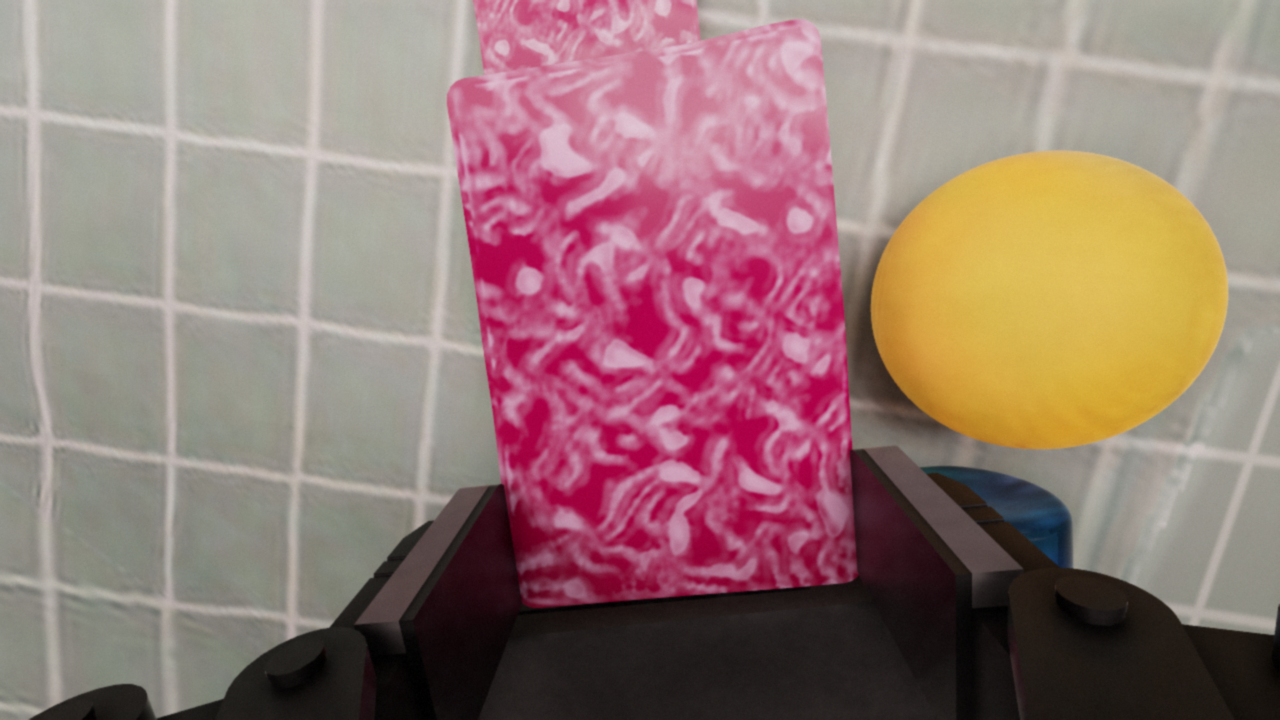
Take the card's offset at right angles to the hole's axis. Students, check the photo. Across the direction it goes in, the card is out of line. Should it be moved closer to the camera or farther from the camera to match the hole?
Farther
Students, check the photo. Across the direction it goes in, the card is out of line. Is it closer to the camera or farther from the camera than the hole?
Closer
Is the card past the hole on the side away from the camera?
No
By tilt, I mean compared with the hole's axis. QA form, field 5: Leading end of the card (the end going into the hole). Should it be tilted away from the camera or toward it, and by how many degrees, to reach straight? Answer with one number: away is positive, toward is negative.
1.7°
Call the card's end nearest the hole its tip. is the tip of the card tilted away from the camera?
no
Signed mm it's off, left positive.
-7.8 mm
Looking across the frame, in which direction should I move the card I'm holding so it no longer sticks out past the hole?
To the left.
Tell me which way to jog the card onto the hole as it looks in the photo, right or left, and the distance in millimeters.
Left, 7.8 millimeters
